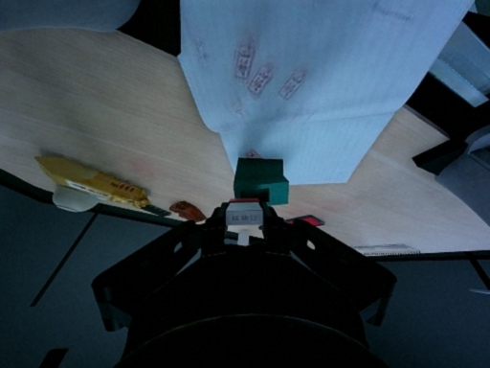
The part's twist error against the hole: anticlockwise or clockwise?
The twist error is clockwise.
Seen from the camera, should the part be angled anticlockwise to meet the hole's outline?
Yes
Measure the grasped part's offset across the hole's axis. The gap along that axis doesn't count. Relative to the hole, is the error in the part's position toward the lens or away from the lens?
Away from the lens
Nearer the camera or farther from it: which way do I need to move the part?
Nearer the camera.
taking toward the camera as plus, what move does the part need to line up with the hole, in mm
+3.6 mm
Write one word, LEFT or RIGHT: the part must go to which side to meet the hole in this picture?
RIGHT
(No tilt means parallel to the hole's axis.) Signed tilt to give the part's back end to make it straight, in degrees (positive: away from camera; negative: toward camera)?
+21°
